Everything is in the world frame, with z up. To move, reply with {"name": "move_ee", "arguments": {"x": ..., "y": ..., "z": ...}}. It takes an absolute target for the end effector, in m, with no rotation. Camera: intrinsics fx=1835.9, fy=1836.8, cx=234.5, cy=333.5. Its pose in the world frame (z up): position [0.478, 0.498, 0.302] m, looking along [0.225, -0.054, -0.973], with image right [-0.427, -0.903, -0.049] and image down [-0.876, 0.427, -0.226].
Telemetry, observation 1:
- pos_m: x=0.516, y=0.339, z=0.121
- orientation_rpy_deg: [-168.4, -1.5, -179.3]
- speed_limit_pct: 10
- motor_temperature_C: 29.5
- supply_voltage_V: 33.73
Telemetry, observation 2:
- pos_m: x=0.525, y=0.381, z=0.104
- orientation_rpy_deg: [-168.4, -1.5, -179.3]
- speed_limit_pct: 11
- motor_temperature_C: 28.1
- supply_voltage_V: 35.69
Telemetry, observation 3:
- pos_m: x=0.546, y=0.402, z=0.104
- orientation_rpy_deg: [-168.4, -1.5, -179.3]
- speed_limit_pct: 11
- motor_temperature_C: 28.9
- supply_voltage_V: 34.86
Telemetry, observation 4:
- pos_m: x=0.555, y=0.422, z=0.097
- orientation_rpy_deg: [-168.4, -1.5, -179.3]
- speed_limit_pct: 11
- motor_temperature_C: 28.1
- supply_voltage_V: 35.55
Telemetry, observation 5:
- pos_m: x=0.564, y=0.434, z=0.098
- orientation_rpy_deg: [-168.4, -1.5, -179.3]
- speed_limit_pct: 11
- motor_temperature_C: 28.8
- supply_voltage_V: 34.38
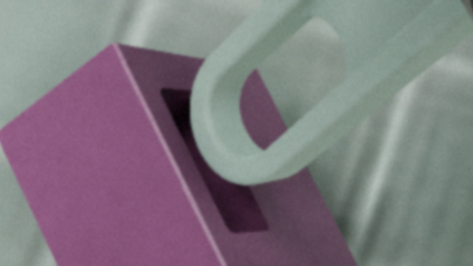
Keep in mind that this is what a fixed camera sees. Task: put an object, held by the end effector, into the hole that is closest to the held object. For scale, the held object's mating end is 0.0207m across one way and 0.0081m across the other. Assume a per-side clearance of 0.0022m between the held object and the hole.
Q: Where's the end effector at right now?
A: x=0.564, y=0.434, z=0.098

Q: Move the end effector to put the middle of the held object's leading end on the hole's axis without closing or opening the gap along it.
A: {"name": "move_ee", "arguments": {"x": 0.564, "y": 0.432, "z": 0.095}}

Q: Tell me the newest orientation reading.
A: [-168.4, -1.5, -179.3]

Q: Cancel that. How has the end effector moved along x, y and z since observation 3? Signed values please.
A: x=0.018, y=0.032, z=-0.006
